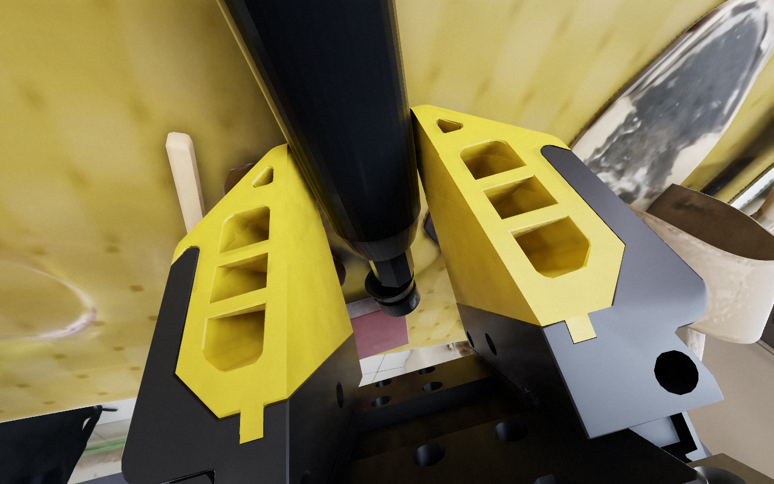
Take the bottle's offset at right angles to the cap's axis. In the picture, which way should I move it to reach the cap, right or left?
left
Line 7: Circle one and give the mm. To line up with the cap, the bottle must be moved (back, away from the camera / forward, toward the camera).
Back, away from the camera, 5 mm
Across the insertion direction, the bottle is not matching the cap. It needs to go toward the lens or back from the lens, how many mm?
Back from the lens, 5 mm.
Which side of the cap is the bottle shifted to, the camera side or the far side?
The camera side, 5 mm.
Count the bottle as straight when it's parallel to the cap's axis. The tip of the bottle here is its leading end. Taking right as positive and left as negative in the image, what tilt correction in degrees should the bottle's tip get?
4°
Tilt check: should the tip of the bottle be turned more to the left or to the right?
right
